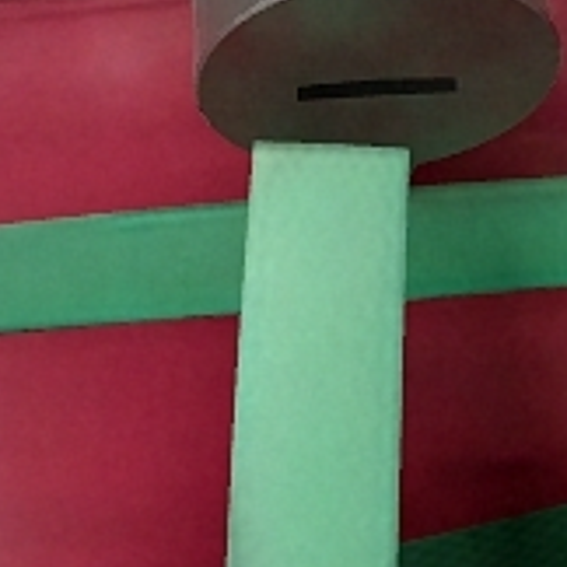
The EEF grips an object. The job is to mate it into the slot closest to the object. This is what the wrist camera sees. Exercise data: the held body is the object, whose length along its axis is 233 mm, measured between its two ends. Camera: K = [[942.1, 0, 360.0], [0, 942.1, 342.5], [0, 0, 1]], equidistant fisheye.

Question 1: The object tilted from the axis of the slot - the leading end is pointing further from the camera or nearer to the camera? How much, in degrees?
Further, 1°

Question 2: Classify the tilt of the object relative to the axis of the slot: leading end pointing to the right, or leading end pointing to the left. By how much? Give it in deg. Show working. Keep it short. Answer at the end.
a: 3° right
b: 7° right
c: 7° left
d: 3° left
Leading end at (331, 146)
30 mm back along its center line: (318, 431)
If it were straight, that would be at (360, 431)
The difference has a component of 41.1 px to the left
At about 10.75 px/mm, that's 41.1 / 10.75 = 3.8 mm
Its rear end leans asin(3.8 / 30) = 7° that way, so its leading end points to the right
=> b

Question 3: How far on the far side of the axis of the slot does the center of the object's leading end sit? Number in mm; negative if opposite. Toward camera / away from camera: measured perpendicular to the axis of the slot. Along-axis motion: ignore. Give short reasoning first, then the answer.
Leading end at (331, 146), slot at (380, 87)
Gap along the axis ≈ 8.9 mm
Pushed straight in, it lands at (324, 75)
Its miss has a component of 18.9 px nearer to the camera
Scale that way ≈ 4.83 px/mm
Offset = 18.9 / 4.83 = 3.9 mm
=> -3.9

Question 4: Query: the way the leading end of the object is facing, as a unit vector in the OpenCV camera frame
[0.03, -0.95, 0.30]
